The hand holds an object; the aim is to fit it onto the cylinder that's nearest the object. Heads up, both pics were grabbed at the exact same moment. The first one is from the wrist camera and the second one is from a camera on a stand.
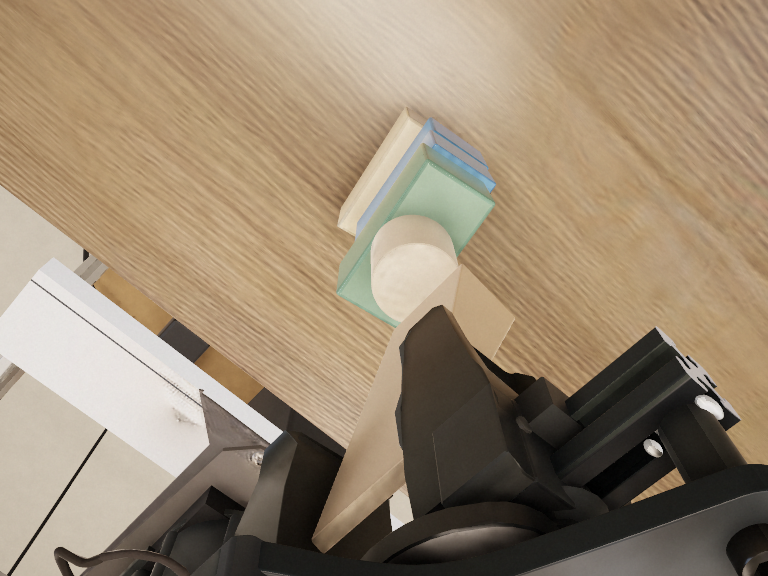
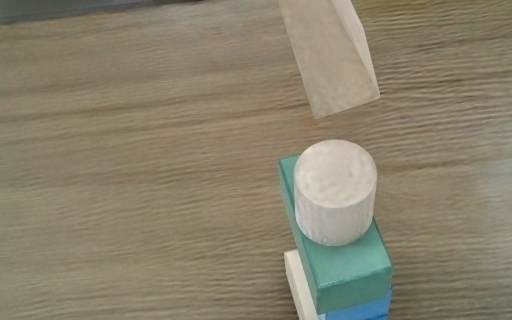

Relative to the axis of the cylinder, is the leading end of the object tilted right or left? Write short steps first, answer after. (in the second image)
Leading end at (338, 75)
30 mm back along its center line: (311, 12)
If it were straight, that would be at (341, 0)
The difference has a component of 28.8 px left
At about 3.77 px/mm, that's 28.8 / 3.77 = 7.6 mm
Its tail end leans asin(7.6 / 30) = 15° that way, so its leading end points right
Final answer: right
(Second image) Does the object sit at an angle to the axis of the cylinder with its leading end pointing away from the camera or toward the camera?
away
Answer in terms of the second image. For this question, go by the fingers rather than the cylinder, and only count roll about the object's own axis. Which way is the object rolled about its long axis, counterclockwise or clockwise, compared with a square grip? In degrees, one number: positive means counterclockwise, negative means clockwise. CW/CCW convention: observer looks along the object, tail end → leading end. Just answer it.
1
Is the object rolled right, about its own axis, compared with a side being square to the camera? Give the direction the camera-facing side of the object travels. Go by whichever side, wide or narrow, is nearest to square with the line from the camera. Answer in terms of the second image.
no
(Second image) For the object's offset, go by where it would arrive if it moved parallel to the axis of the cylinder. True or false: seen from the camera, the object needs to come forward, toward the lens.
True
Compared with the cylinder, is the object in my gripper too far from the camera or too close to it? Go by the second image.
It's too far from the camera.
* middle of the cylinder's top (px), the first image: (416, 285)
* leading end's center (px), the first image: (451, 321)
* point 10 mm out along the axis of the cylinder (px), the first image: (418, 297)
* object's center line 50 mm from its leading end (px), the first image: (416, 389)
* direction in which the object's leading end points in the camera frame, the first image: [0.23, -0.24, 0.94]
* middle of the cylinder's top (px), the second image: (335, 171)
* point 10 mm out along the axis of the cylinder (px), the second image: (335, 155)
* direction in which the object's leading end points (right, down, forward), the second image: [0.35, 0.45, 0.82]
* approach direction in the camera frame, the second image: [0.09, 0.55, 0.83]
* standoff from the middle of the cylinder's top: 40.3 mm
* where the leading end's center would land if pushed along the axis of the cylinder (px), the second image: (335, 149)
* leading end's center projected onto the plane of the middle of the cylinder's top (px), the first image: (439, 268)
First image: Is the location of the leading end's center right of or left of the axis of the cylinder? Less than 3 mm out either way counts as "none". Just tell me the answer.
right
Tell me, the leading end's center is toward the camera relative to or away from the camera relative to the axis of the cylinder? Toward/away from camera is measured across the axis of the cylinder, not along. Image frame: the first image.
toward
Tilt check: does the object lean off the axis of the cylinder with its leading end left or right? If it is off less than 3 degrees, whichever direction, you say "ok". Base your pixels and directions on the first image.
right
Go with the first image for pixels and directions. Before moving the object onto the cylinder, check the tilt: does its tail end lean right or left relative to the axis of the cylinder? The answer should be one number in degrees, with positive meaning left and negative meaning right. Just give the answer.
12
